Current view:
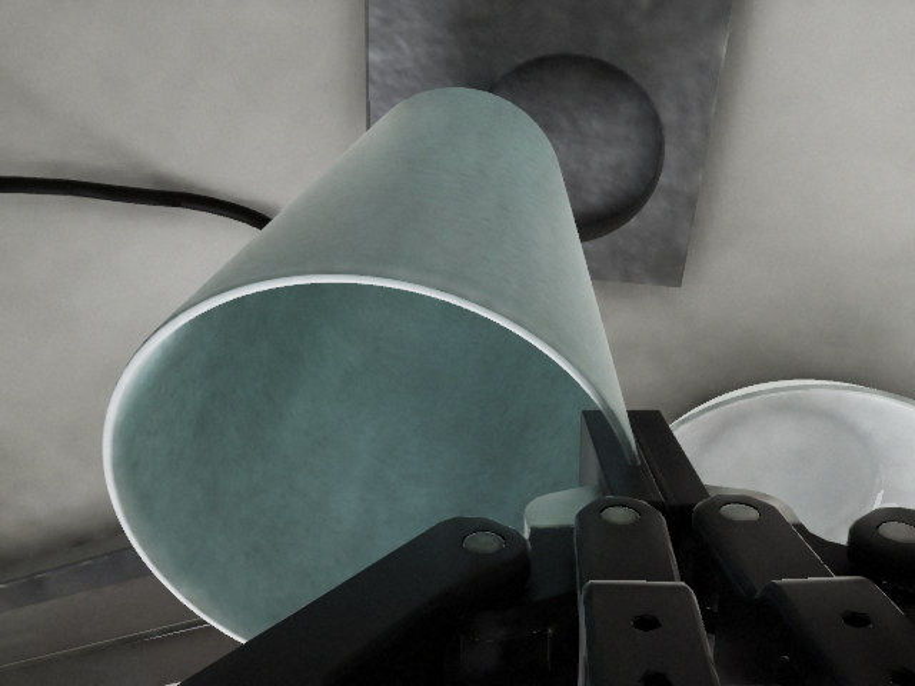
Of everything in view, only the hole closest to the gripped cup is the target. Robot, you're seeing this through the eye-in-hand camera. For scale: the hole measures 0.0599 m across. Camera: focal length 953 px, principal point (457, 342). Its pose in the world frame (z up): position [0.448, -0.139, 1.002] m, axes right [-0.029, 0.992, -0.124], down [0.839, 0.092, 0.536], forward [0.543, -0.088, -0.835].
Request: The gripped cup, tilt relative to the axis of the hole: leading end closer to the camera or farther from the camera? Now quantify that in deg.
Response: Closer, 1 deg
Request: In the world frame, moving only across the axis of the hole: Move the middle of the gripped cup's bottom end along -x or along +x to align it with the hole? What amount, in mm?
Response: 0 mm
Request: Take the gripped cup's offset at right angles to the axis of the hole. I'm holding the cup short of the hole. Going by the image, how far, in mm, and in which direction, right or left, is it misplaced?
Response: 27 mm, left
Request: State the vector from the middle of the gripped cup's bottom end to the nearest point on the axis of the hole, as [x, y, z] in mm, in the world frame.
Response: [0.5, 27.3, 0.0]
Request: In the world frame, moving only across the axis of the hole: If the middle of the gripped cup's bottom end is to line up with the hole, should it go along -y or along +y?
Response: +y
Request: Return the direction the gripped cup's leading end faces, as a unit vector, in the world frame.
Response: [-0.01, -0.01, -1.00]
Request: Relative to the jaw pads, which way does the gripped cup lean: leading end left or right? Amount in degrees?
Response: Right, 8 deg
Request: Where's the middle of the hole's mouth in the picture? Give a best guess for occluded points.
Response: (562, 154)
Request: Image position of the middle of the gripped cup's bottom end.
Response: (459, 184)
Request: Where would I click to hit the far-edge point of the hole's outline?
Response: (542, 242)
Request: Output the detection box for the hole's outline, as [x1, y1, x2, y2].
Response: [463, 53, 664, 243]
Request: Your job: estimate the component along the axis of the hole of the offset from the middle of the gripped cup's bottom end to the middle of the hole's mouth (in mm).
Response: 29 mm
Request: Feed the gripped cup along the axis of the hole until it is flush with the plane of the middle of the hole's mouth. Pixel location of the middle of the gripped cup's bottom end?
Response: (471, 145)
